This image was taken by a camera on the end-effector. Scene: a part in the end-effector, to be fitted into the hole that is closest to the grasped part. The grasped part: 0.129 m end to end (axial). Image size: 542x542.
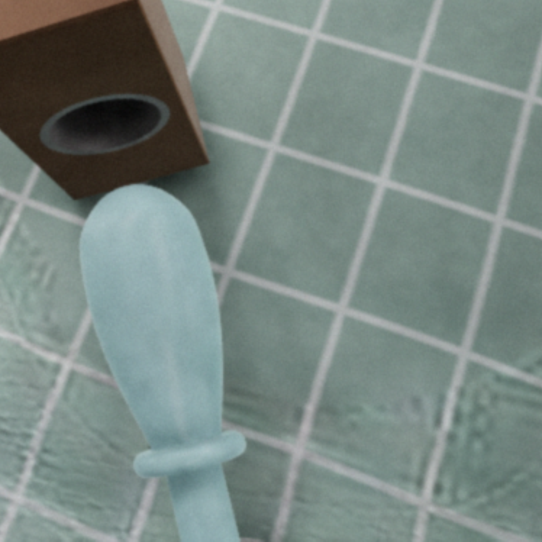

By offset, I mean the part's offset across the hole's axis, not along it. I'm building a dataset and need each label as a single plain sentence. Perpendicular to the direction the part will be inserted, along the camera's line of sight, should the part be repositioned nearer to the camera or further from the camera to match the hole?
It should be repositioned further from the camera.
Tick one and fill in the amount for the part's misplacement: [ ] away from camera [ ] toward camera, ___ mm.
Toward camera, 16.8 mm
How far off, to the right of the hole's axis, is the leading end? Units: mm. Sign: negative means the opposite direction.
2.3
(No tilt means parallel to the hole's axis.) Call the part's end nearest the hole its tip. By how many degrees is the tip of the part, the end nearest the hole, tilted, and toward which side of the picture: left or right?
2° to the left
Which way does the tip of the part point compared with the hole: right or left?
Left
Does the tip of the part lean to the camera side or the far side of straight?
It leans to the camera side, by 6°.
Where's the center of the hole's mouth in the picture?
x=105, y=126
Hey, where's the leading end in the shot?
x=126, y=187
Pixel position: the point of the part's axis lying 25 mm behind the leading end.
x=148, y=282
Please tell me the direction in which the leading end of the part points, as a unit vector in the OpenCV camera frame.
[-0.22, -0.94, 0.25]
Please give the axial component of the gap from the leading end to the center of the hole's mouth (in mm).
26.3 mm
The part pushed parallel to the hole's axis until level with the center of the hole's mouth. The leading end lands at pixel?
x=108, y=98
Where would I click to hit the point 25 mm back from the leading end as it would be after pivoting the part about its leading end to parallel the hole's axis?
x=145, y=280
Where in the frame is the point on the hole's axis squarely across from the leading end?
x=122, y=210
